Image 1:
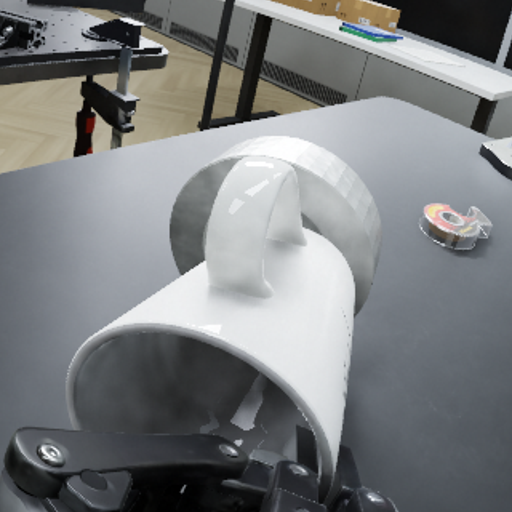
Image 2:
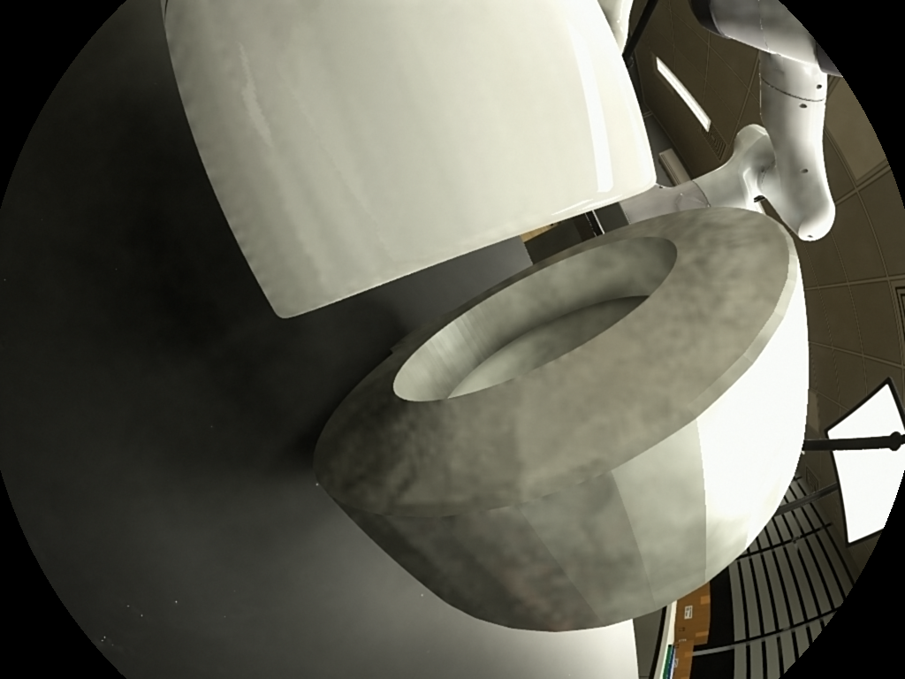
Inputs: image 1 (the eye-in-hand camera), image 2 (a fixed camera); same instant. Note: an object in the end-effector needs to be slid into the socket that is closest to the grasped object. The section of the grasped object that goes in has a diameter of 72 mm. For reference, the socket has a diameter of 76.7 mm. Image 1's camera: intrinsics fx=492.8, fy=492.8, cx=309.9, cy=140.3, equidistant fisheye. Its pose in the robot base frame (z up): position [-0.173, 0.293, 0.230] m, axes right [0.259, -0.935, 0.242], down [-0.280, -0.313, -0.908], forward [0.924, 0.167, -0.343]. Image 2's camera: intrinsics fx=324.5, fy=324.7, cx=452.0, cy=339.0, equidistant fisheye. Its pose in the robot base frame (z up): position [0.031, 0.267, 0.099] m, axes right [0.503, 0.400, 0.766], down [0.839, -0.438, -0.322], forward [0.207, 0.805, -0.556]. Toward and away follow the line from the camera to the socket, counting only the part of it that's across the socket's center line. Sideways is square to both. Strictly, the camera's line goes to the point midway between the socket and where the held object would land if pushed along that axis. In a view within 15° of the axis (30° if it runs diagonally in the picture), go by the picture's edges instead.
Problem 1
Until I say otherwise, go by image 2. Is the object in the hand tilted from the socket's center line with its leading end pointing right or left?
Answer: Left
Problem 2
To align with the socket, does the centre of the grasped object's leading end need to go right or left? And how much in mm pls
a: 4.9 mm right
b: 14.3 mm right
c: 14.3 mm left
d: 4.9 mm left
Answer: a
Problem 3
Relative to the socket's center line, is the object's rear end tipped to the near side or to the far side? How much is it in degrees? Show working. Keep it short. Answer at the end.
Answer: If it were straight, the object would be seen about 93° from end-on
It's seen about 87° from end-on
Its rear end leans 93 - 87 = 6° to the near side, so its leading end points to the far side
=> 6° to the near side
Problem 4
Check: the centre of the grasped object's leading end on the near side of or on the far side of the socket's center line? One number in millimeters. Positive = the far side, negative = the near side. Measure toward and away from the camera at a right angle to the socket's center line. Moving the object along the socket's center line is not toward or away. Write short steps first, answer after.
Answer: Image 2: leading end at (461, 235), socket at (526, 303)
Image 1: leading end at (287, 288), socket at (264, 258)
Let g be the gap along the axis, d the offset away from image 2's camera, and s the offset to the right in image 2
s ≈ -4.9 mm
In image 2 it looks 16.2 mm out along the axis: 0.98 g + 0.22 d + 0.01 s = 16.2
In image 1 it looks 18.4 mm across the axis (right is positive): -0.78 d - 0.62 s = 18.4
Solving: g = 21.0 mm, d = -19.7 mm
=> -19.7
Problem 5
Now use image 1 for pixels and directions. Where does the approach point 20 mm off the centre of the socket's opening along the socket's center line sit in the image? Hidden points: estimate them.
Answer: (251, 277)
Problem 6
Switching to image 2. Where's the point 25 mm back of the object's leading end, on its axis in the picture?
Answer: (413, 113)
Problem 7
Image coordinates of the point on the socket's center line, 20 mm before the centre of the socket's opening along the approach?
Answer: (486, 231)
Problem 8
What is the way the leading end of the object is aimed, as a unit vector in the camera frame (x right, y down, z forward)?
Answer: [0.35, 0.88, 0.33]
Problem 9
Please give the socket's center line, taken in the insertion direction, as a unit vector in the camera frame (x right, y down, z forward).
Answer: [0.50, 0.84, 0.21]
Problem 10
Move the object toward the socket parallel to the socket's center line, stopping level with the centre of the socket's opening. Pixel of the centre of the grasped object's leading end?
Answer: (517, 334)
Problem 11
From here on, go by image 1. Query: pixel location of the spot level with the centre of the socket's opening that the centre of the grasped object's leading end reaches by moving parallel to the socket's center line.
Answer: (299, 267)
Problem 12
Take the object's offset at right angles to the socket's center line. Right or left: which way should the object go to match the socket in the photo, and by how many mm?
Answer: Left, 18.8 mm
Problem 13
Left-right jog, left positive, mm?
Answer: 18.8 mm
